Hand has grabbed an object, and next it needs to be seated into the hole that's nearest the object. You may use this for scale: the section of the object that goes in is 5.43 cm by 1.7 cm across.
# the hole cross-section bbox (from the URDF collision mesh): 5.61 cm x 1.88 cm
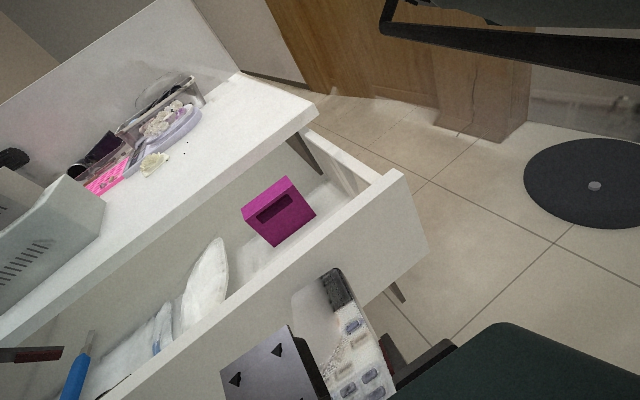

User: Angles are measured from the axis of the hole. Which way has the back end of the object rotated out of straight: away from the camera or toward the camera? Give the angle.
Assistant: Toward the camera, 18°
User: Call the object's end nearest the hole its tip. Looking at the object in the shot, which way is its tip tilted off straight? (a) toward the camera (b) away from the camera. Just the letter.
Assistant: b
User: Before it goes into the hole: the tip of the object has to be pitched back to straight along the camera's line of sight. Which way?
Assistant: Toward the lens
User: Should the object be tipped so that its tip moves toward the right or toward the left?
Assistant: Its tip should move toward the left.
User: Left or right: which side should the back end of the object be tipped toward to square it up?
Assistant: Right
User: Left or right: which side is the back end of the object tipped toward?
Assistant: Left
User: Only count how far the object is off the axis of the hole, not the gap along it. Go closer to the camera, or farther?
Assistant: Farther.
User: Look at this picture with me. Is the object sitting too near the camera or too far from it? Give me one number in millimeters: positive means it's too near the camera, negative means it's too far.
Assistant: +9.4 mm
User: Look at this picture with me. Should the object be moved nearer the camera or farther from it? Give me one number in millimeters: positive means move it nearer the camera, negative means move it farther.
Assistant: -9.4 mm
